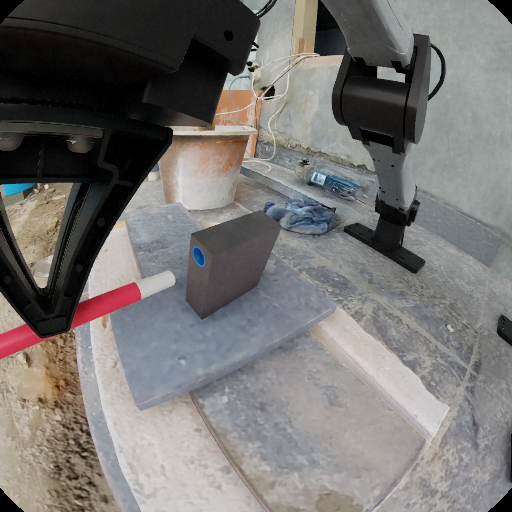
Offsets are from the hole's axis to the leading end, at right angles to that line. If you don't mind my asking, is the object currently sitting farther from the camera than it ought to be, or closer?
farther

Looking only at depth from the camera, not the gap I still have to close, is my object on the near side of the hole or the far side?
It's on the far side.

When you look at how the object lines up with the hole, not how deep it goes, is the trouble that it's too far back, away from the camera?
Yes

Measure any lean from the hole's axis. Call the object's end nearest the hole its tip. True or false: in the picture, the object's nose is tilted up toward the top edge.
False

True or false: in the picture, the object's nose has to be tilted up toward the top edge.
True

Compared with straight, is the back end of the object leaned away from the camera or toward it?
Toward the camera

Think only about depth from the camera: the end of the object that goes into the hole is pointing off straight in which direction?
Away from the camera

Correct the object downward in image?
No

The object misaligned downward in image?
Yes

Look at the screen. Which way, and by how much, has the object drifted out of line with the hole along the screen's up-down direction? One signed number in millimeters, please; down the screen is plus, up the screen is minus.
+4.2 mm
